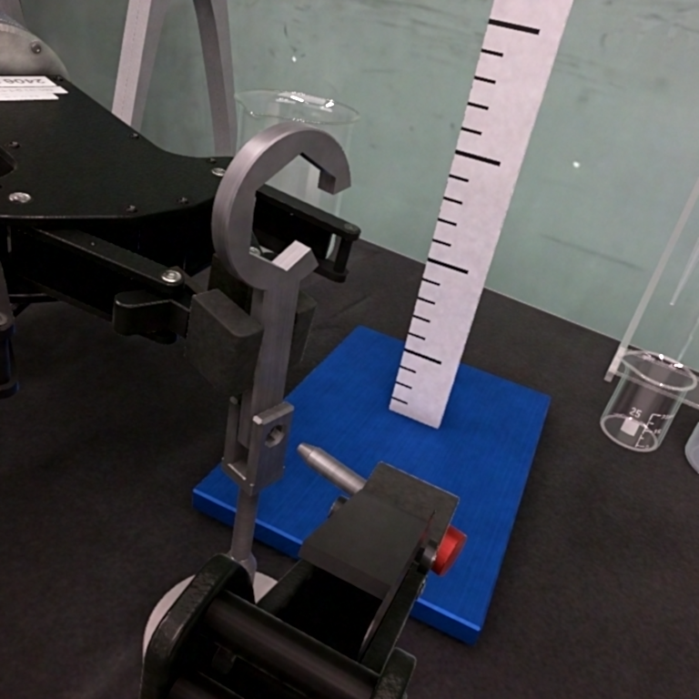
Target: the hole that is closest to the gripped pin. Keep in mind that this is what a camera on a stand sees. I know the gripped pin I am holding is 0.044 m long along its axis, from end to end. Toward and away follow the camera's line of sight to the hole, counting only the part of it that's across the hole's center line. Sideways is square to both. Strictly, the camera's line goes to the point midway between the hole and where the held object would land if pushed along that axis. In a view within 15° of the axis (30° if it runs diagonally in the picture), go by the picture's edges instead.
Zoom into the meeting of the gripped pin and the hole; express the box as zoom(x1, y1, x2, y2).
zoom(230, 350, 400, 520)
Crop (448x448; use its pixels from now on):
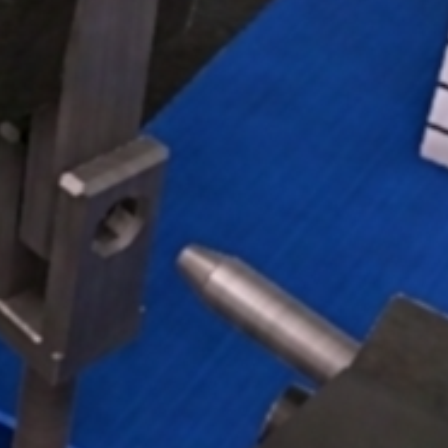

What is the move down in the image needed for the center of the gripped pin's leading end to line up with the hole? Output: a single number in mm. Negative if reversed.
1.5

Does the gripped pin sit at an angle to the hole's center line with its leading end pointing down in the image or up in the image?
Down

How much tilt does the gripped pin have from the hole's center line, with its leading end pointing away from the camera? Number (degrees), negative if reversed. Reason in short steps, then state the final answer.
If it were straight, the gripped pin would be seen about 62° from end-on
It's seen about 66° from end-on
Its tail end leans 66 - 62 = 4° away from the camera, so its leading end points toward the camera
So: -4

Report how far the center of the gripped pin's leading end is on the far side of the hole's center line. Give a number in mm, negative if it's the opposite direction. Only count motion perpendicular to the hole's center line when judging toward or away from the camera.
-6.5

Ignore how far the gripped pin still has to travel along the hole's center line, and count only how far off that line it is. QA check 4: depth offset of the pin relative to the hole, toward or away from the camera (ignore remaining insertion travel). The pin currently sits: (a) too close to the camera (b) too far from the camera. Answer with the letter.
a
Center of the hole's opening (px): (120, 223)
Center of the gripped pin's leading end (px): (184, 255)
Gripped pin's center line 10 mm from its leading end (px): (268, 315)
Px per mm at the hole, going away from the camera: 5.2
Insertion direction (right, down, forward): [-0.72, -0.49, 0.50]
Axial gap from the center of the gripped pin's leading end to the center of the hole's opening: 11.2 mm
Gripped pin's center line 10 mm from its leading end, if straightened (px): (261, 320)
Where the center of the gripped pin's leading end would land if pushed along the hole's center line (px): (103, 188)
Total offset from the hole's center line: 6.7 mm
